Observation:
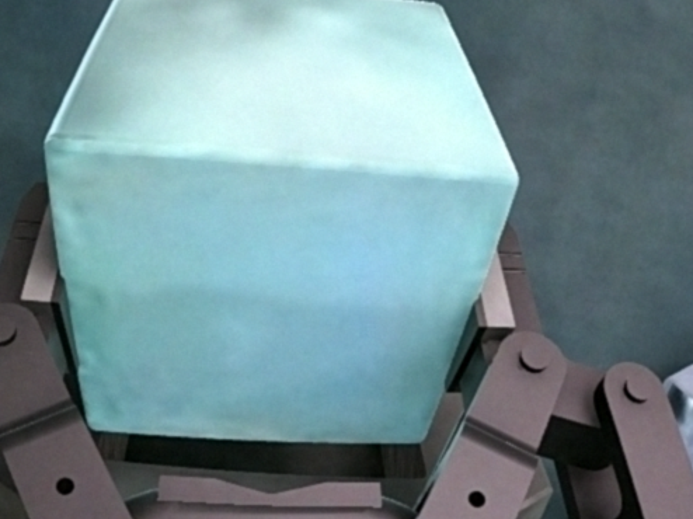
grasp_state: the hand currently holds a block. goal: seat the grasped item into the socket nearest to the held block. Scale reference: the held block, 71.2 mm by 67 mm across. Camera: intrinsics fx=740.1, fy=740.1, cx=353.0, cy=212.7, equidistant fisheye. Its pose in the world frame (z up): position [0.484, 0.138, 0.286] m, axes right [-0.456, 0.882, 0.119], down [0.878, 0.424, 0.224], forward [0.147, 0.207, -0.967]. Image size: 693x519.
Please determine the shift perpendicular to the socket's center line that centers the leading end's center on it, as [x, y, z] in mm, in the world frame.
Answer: [-0.7, 2.3, 0.7]

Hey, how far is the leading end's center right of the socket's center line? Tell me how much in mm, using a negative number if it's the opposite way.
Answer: -2.5

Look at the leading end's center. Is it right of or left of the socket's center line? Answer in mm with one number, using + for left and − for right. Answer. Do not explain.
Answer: 2.5

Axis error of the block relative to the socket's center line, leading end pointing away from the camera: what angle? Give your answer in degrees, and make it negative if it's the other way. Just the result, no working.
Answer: 11

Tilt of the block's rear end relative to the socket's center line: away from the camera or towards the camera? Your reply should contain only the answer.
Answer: Towards

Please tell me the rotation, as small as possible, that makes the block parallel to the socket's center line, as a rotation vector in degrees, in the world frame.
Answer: [4, -11, -1]

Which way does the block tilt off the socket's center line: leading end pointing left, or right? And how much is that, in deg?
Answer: 0°

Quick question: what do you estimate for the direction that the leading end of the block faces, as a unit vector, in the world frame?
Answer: [0.84, 0.33, -0.44]
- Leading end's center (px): (258,325)
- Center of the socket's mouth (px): (263,372)
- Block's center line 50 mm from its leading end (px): (274,149)
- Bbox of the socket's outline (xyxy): [95, 285, 427, 478]
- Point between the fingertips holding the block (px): (270,200)
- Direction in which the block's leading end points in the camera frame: [-0.15, 0.78, 0.61]
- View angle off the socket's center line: 50°
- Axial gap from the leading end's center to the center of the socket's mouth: 13.8 mm
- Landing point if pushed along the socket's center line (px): (254,369)
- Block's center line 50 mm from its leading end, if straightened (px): (278,127)
